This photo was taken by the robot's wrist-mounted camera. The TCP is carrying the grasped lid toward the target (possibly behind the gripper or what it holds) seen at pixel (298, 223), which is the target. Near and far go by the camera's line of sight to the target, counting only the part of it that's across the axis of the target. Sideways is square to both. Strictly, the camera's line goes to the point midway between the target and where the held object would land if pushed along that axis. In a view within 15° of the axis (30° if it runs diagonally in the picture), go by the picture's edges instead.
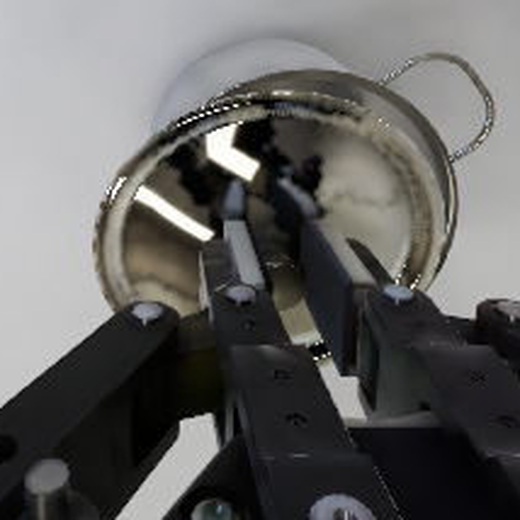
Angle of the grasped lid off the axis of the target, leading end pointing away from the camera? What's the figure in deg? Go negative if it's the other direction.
-8
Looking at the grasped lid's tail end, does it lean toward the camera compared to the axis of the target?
No
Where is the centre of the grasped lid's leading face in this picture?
[264, 245]
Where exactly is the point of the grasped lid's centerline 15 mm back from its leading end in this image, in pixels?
[274, 280]
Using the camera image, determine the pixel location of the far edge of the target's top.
[351, 346]
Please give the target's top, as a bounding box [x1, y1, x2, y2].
[141, 70, 458, 356]
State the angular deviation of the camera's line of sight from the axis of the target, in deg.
30°
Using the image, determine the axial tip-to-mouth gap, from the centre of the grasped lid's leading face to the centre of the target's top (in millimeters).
10 mm
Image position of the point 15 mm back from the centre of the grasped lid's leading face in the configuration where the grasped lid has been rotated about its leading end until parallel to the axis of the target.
[274, 273]
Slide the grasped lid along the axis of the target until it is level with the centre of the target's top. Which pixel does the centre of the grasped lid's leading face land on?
[258, 229]
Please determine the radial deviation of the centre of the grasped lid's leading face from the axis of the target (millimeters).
12 mm
